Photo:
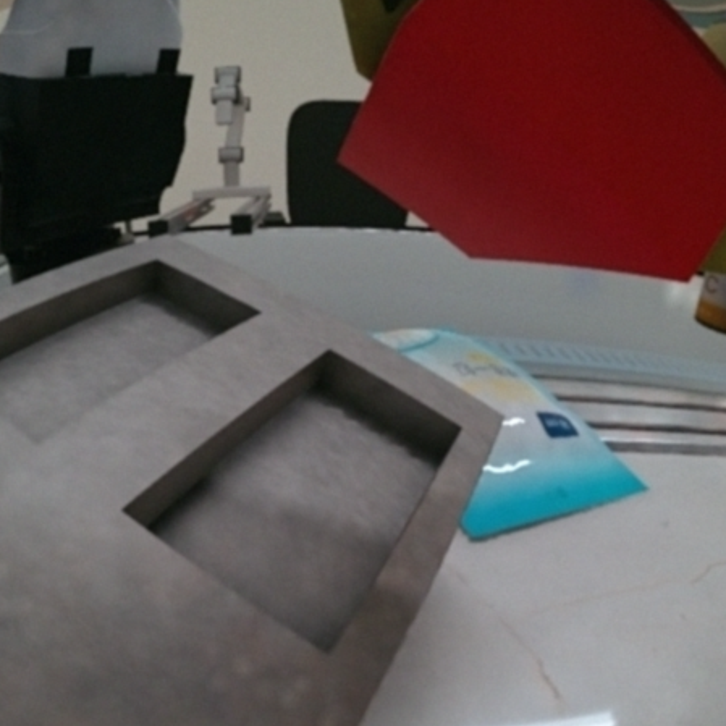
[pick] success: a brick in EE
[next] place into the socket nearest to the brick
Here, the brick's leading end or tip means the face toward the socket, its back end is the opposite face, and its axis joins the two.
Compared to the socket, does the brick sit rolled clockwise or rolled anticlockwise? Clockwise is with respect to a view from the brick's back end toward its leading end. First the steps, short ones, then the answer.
Across its leading end, its midline runs from (354, 119) to (540, 264)
Matched to the socket, that would run from (356, 133) to (553, 260)
So it's rolled about 21° anticlockwise
Answer: Anticlockwise

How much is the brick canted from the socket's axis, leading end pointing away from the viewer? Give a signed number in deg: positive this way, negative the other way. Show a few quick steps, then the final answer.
If it were straight, the brick would be seen about 82° from end-on
It's seen about 106° from end-on
Its back end leans 106 - 82 = 24° away from the viewer, so its leading end points toward the viewer
Answer: -24

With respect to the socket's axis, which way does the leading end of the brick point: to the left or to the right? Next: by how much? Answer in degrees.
Left, 12 deg

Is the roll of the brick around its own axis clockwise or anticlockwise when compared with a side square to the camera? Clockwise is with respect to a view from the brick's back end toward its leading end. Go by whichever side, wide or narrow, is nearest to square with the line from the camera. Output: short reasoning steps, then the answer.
Across its leading end, its midline runs from (354, 119) to (540, 264)
Square to the camera, that would run from (354, 124) to (547, 264)
So it's rolled about 9° anticlockwise
Answer: Anticlockwise

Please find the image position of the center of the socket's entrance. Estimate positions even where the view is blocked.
(329, 458)

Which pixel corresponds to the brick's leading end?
(453, 190)

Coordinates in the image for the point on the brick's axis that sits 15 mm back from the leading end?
(514, 113)

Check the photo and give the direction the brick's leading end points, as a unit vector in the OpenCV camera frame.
[-0.57, 0.75, 0.33]

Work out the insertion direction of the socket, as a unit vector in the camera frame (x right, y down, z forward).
[-0.32, 0.66, 0.69]

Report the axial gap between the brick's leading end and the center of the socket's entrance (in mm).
50.9 mm

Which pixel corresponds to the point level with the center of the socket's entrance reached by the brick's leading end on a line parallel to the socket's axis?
(330, 458)
